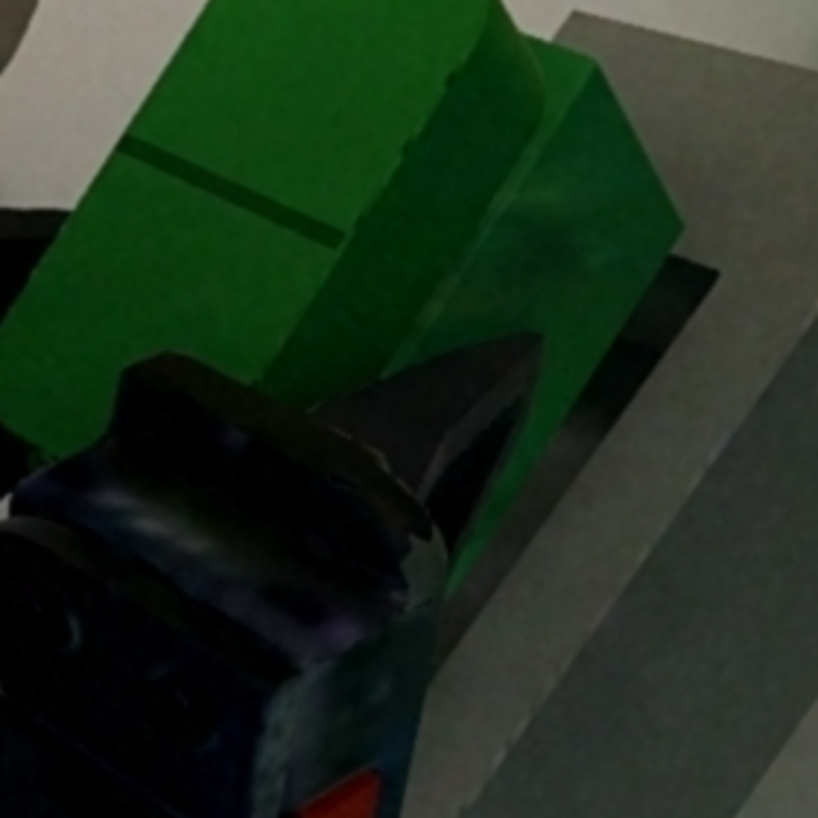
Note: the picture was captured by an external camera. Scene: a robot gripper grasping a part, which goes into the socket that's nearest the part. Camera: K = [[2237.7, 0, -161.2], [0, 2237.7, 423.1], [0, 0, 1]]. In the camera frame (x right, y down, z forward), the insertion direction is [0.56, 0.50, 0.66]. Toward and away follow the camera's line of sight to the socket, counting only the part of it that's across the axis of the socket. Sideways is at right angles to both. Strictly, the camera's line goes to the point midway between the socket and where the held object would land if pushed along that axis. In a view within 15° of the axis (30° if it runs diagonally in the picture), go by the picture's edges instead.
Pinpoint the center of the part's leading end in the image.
(419, 405)
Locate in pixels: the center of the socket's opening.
(450, 446)
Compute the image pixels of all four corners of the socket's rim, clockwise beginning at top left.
(496, 194), (723, 271), (398, 728), (194, 609)
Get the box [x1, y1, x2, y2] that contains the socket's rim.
[194, 194, 723, 728]
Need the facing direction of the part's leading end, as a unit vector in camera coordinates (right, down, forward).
[0.52, 0.35, 0.78]
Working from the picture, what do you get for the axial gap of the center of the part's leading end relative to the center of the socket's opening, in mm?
8.9 mm
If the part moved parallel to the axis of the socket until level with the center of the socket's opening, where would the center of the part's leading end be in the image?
(449, 444)
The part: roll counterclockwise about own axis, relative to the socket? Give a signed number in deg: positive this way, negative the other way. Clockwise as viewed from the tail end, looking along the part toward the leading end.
0
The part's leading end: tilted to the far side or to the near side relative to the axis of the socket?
Far side
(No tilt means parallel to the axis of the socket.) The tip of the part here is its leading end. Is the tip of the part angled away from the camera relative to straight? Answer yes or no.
yes
